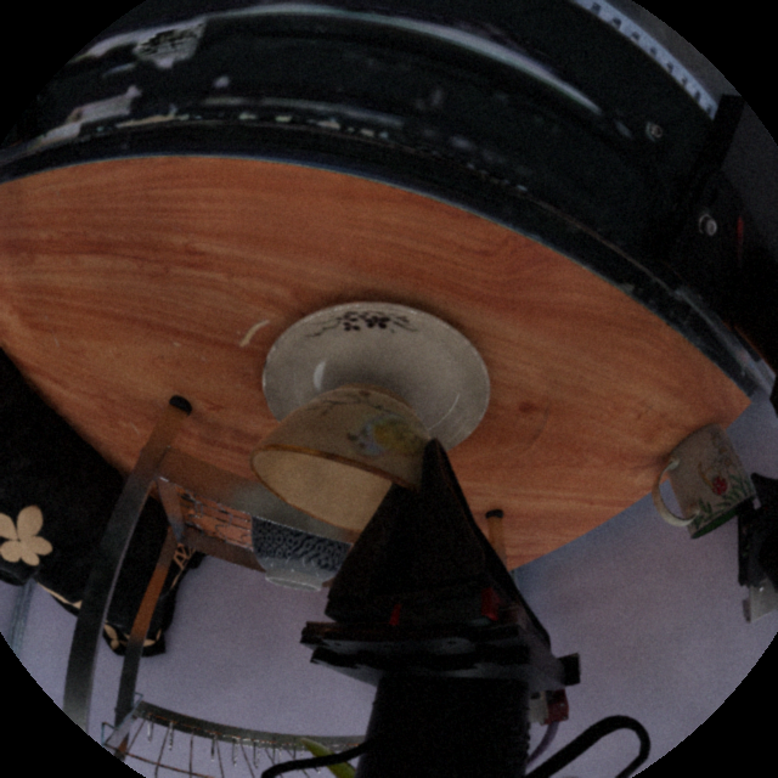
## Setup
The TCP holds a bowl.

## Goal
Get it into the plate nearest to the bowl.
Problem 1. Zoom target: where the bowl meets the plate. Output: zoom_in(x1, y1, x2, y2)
zoom_in(200, 130, 560, 490)
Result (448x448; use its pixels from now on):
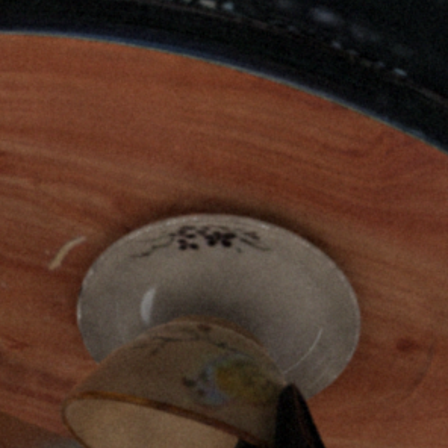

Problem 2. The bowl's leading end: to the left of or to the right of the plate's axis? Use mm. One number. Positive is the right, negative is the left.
-1.7

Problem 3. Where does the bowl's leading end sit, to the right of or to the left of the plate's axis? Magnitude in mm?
left, 1.7 mm

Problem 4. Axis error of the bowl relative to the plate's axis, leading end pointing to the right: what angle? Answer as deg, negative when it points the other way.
+10

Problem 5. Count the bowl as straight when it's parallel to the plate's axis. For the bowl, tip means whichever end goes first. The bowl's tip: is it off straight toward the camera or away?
Toward, by 5°.

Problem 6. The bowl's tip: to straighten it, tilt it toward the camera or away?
Away, by 5°.

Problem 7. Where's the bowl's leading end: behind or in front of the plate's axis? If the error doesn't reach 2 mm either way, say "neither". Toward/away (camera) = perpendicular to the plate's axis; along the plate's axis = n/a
neither
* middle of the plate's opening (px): (218, 342)
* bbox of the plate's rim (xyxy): [86, 223, 354, 413]
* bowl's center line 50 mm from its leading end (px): (186, 439)
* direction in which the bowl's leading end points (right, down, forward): [0.23, -0.73, 0.64]
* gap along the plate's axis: 7.6 mm
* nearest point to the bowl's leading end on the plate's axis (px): (217, 353)
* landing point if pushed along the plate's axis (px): (215, 342)
